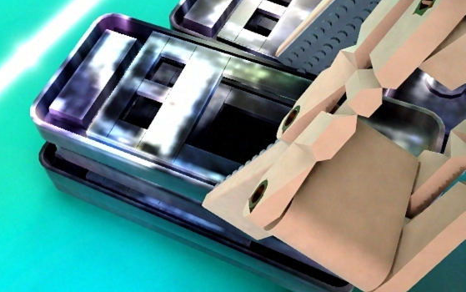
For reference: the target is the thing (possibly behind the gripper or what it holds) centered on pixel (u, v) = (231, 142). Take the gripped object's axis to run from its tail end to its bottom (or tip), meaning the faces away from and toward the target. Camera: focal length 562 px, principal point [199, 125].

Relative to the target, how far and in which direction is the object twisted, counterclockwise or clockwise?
It's twisted 2° counterclockwise.
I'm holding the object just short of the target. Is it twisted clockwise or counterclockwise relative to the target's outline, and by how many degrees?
Counterclockwise, 2 degrees.
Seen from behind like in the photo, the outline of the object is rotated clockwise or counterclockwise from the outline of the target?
counterclockwise
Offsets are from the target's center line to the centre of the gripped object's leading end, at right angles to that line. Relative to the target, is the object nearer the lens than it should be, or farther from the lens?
Nearer
